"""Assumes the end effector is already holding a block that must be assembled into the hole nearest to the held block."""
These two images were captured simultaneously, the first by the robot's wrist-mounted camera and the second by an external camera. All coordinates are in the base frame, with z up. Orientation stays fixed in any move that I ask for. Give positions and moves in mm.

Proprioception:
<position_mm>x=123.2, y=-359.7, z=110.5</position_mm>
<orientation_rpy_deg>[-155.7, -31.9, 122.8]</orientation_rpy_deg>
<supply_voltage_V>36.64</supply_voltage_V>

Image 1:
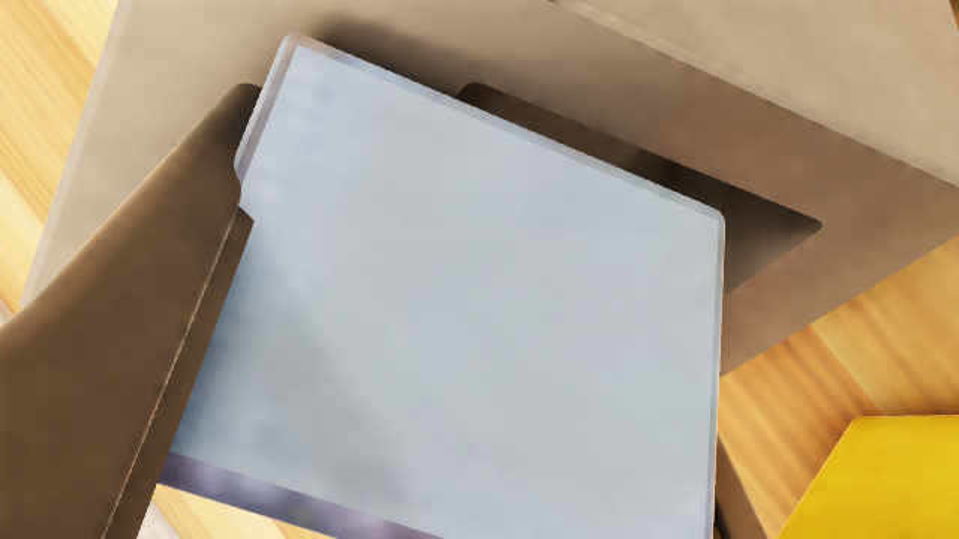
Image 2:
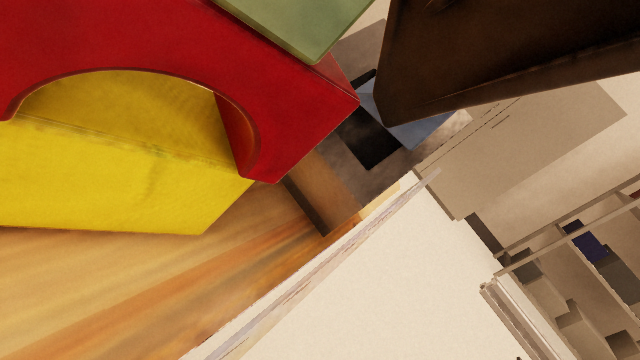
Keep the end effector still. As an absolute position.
x=123.2, y=-359.7, z=110.5
